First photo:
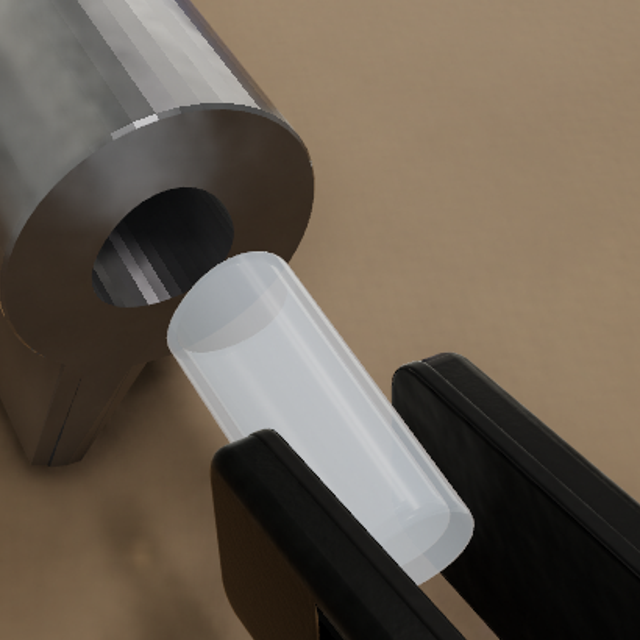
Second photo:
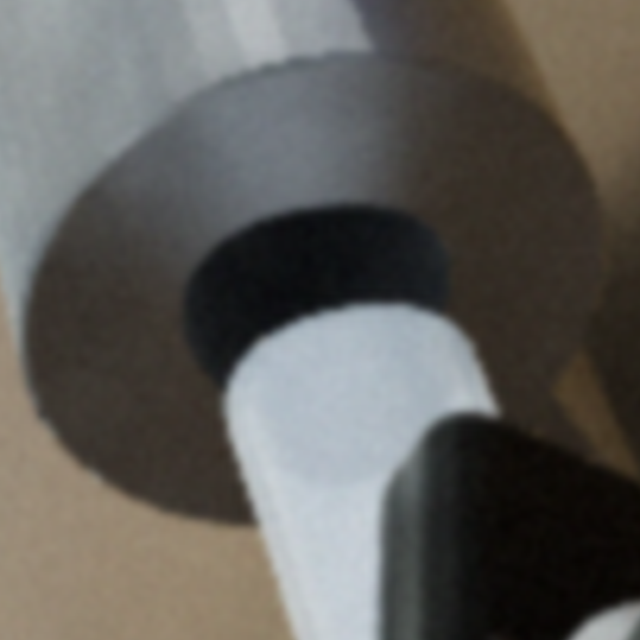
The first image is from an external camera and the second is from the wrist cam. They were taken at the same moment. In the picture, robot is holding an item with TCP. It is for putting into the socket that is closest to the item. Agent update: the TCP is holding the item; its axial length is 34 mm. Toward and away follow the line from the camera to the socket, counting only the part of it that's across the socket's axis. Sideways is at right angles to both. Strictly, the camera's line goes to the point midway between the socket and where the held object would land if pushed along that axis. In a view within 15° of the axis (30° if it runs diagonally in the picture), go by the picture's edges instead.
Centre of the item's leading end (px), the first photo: (232, 307)
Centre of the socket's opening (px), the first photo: (164, 251)
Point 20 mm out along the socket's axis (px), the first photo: (243, 376)
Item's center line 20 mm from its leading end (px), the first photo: (328, 445)
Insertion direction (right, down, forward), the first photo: [-0.39, -0.71, 0.58]
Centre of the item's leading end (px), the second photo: (350, 401)
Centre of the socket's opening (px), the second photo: (317, 310)
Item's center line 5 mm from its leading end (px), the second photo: (369, 453)
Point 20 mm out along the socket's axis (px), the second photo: (389, 517)
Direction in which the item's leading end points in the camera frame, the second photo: [-0.17, -0.65, 0.74]
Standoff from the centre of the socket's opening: 12.5 mm
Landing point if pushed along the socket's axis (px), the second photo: (306, 275)
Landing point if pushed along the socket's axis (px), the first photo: (183, 232)
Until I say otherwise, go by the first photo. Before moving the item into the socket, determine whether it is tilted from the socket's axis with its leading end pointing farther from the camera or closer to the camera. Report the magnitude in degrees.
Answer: 0 deg
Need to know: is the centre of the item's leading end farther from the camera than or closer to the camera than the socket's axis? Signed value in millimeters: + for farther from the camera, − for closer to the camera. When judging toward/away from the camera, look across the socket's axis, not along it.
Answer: -1.0
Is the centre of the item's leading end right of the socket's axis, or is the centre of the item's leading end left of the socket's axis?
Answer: Right
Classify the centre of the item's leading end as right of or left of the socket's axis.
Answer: Right
